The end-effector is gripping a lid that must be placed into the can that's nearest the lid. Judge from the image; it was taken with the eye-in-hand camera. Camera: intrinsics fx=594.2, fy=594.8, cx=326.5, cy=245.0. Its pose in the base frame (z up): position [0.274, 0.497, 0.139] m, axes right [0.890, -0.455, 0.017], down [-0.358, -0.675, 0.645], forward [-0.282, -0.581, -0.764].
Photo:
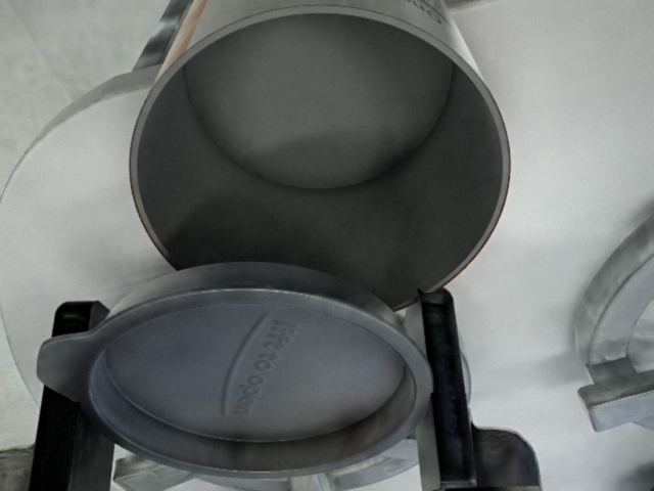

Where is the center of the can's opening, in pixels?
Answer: (320,195)

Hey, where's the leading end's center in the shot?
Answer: (258,366)

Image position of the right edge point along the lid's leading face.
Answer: (410,370)

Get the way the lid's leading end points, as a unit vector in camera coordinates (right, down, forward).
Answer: [-0.03, -0.71, 0.70]

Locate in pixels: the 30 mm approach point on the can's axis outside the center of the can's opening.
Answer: (322,326)

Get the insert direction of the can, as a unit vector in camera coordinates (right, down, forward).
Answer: [-0.02, -0.65, 0.76]

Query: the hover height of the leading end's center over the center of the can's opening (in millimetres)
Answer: 9.9

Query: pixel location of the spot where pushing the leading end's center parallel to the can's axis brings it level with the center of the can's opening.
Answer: (261,328)

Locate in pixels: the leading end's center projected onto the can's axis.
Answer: (321,231)

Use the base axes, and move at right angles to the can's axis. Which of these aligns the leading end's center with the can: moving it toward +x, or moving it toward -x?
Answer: +x

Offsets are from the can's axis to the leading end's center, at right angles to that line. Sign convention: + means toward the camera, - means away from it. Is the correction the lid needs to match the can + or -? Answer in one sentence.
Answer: The correction is +.

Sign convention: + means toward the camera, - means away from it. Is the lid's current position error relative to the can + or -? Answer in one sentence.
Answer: The error is -.

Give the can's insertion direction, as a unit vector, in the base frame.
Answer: [0.00, 0.00, -1.00]

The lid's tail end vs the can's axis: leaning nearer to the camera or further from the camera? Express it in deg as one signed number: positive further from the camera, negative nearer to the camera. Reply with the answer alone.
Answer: 5.3

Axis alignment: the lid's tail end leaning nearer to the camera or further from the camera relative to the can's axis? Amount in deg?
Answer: 5.3° further

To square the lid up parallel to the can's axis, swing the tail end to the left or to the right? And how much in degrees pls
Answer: 0.9° left

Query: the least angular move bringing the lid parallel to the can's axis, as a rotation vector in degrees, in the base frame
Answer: [-5, 2, 0]

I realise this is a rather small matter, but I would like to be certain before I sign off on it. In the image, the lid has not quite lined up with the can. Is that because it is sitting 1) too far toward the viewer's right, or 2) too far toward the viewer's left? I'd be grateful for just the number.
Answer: 2

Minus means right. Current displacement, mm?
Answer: 9.9 mm
